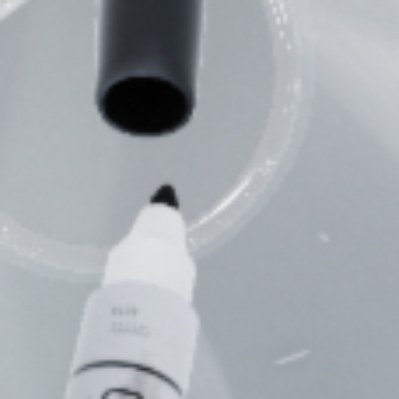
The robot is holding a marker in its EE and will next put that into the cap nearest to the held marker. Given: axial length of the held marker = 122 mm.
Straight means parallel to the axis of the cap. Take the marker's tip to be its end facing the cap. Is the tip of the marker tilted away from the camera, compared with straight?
Yes

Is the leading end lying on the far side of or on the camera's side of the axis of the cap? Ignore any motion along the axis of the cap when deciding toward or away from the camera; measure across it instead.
Camera's side

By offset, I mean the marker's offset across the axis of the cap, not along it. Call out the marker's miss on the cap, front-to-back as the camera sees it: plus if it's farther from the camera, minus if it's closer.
-2.4 mm

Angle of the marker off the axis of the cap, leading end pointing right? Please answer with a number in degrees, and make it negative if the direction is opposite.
6

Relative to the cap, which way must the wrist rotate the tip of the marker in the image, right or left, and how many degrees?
Left, 6 degrees

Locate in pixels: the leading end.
(167, 186)

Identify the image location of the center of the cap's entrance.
(145, 105)

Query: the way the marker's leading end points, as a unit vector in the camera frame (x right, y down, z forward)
[0.16, -0.86, 0.49]

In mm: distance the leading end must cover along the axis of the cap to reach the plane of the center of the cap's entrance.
16.7 mm

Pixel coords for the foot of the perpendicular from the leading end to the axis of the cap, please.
(139, 194)

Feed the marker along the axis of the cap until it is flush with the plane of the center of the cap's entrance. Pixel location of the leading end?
(172, 97)

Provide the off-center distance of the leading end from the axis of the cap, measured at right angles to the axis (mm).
4.8 mm
